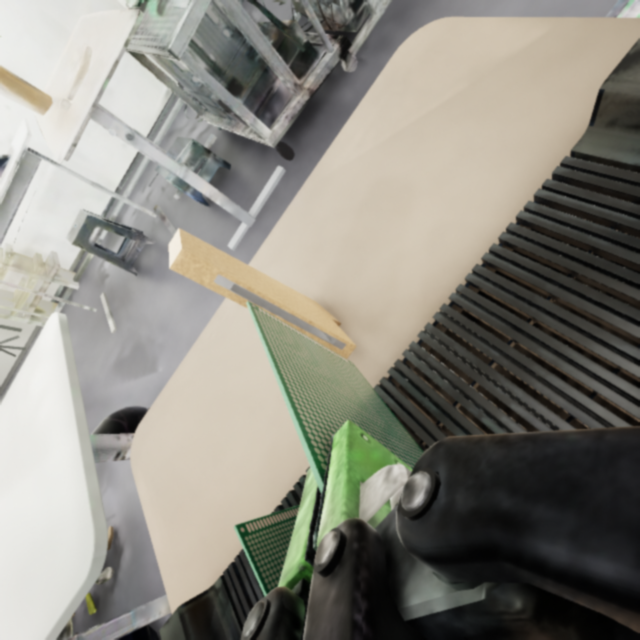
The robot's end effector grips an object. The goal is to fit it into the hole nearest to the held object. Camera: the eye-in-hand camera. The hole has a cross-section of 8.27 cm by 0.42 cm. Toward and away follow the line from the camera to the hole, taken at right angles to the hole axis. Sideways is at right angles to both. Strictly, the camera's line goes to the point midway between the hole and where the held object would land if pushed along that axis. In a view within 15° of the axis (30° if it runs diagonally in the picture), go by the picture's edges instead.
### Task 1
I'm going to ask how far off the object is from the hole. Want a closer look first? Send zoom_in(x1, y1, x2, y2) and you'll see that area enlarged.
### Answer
zoom_in(200, 270, 410, 480)
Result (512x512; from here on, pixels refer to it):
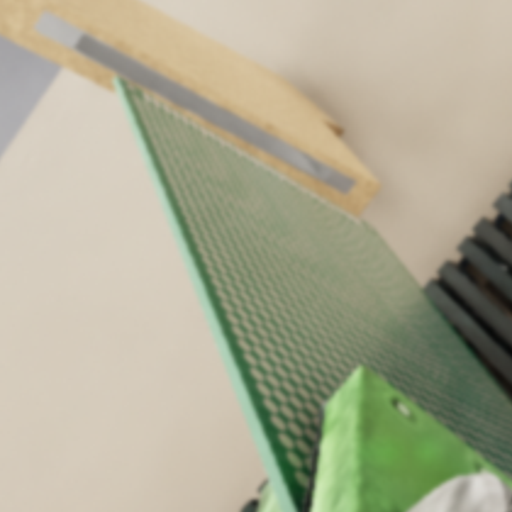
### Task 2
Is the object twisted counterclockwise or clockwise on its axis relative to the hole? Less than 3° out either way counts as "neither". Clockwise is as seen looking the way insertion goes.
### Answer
neither
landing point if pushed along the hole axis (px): (225, 116)
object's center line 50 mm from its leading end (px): (339, 288)
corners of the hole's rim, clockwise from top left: (83, 33), (332, 169), (324, 181), (73, 48)
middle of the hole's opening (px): (217, 116)
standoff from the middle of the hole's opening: 23.1 mm
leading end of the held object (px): (256, 161)
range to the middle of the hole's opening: 20.5 cm
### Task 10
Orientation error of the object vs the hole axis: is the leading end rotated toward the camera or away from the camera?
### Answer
away
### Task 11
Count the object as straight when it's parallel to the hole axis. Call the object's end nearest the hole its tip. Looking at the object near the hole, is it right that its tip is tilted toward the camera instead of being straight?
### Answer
No
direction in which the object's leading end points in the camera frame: [-0.34, -0.42, 0.84]
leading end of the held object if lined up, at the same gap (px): (248, 160)
